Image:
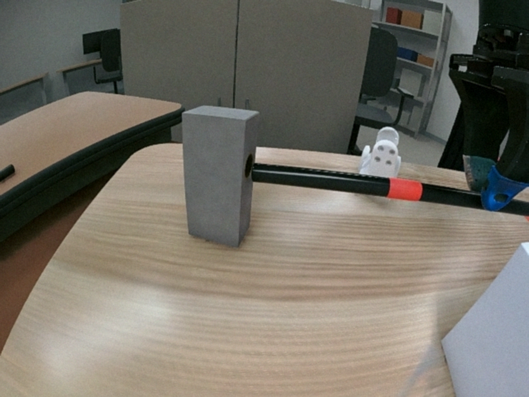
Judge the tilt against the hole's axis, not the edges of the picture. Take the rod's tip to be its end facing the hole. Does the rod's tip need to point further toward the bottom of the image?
No
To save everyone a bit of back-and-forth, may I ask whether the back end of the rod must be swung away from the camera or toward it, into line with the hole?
Toward
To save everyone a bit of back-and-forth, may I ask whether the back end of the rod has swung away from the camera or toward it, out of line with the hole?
Away
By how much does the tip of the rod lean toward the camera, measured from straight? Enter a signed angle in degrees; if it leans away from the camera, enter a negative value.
1.9°
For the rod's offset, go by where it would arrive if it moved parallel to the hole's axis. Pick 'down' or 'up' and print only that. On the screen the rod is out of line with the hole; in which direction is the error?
down
